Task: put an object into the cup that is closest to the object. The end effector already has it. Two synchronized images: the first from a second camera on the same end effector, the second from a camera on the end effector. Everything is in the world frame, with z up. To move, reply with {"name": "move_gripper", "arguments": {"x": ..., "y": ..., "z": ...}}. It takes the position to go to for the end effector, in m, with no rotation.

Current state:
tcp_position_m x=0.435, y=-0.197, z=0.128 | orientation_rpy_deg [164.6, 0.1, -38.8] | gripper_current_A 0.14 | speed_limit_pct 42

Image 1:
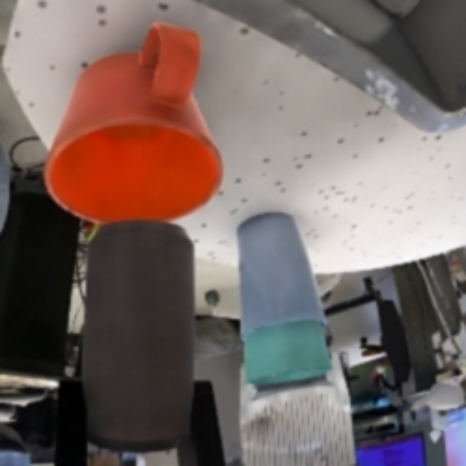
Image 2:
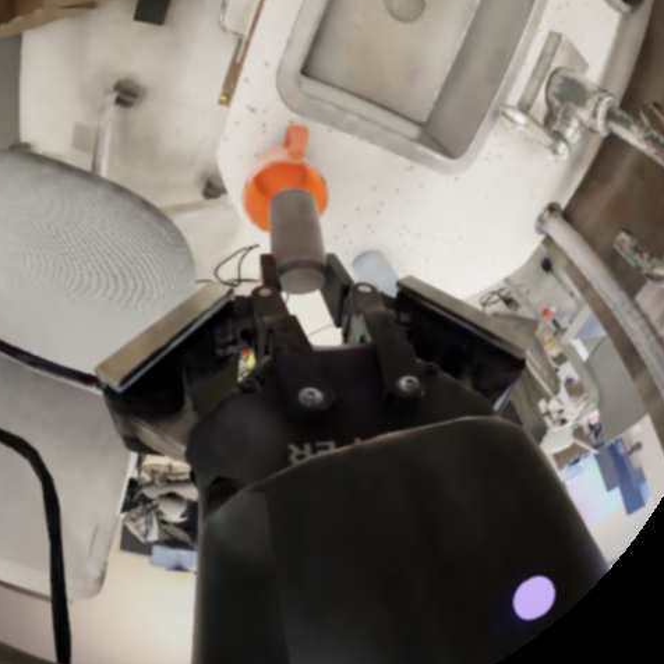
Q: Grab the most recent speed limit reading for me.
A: 42%
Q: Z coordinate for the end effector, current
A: 0.128 m
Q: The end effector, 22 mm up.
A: {"name": "move_gripper", "arguments": {"x": 0.435, "y": -0.197, "z": 0.150}}
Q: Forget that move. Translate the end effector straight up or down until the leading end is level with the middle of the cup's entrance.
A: {"name": "move_gripper", "arguments": {"x": 0.435, "y": -0.197, "z": 0.102}}
